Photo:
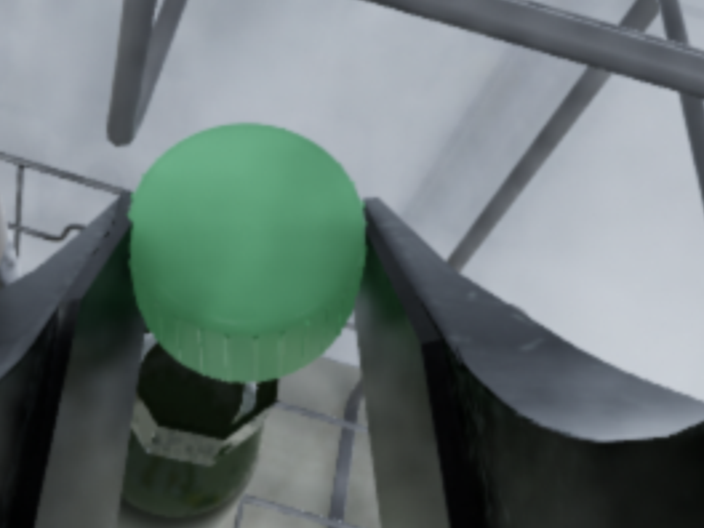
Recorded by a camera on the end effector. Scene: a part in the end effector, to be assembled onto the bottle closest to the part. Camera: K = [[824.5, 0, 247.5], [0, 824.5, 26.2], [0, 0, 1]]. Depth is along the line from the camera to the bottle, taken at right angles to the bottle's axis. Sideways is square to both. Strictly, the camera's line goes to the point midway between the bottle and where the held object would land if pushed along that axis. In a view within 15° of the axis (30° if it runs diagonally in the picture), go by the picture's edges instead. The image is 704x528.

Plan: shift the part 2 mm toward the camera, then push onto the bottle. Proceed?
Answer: Not yet. Swing the part's back end 11 degrees right and 4 degrees away from the camera, pivoting on its lower end. Then make that move, and guide it straight on.
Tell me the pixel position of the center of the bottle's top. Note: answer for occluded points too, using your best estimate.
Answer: [206, 352]
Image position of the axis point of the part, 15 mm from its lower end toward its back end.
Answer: [246, 223]
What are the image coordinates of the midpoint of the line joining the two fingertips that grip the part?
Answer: [247, 191]
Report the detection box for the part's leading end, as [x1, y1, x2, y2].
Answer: [134, 177, 357, 384]
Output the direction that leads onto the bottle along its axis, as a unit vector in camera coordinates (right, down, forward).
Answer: [-0.20, 0.69, 0.70]
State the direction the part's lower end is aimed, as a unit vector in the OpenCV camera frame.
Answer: [-0.01, 0.70, 0.72]
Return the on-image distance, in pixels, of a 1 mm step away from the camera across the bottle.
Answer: 5.2
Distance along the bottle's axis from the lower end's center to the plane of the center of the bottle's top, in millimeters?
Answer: 28 mm
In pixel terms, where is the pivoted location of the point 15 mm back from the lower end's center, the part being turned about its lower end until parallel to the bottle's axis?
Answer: [265, 224]
